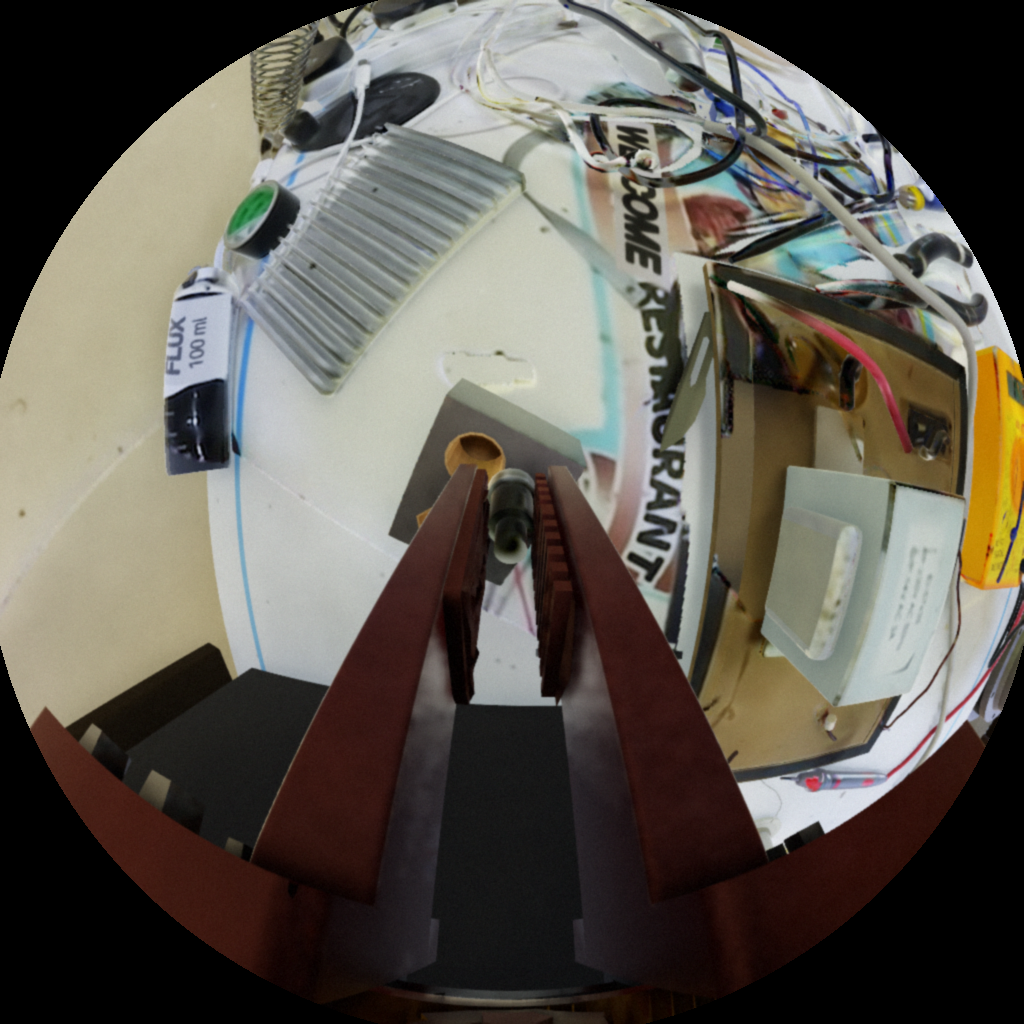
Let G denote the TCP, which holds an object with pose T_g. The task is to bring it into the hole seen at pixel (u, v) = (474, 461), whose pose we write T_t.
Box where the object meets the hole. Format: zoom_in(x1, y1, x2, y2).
zoom_in(400, 380, 630, 610)
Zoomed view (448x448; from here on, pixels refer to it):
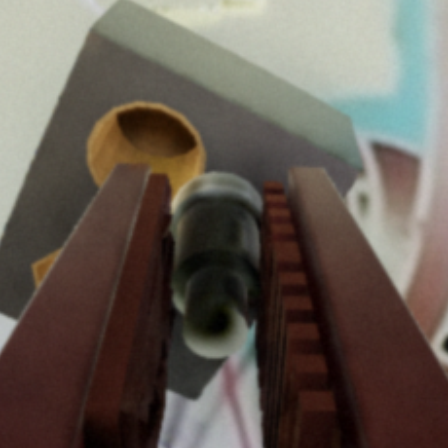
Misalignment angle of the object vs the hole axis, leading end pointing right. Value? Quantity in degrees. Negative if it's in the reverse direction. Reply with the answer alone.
-3
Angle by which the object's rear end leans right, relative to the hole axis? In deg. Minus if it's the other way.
3
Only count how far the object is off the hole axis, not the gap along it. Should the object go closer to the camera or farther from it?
Closer
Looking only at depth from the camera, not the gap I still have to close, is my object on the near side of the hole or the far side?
It's on the far side.
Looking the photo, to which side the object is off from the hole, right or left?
Right
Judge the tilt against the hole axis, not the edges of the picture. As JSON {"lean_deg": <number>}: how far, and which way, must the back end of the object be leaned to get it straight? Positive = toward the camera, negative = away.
{"lean_deg": -4}
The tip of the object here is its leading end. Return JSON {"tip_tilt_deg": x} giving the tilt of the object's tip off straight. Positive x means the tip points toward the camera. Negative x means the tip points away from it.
{"tip_tilt_deg": -4}
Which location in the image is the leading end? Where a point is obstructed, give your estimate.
[218, 211]
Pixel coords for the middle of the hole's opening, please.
[145, 158]
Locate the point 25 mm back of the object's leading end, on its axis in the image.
[215, 316]
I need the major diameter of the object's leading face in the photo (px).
93 px
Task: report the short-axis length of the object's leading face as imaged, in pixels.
82 px
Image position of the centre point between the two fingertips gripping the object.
[217, 259]
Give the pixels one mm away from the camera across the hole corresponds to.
6.6
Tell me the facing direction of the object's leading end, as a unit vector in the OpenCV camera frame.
[0.01, -0.49, 0.87]
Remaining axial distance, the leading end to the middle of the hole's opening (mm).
3 mm
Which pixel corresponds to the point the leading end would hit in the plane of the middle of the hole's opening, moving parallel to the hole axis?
[219, 202]
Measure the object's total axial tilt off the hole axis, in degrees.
5°
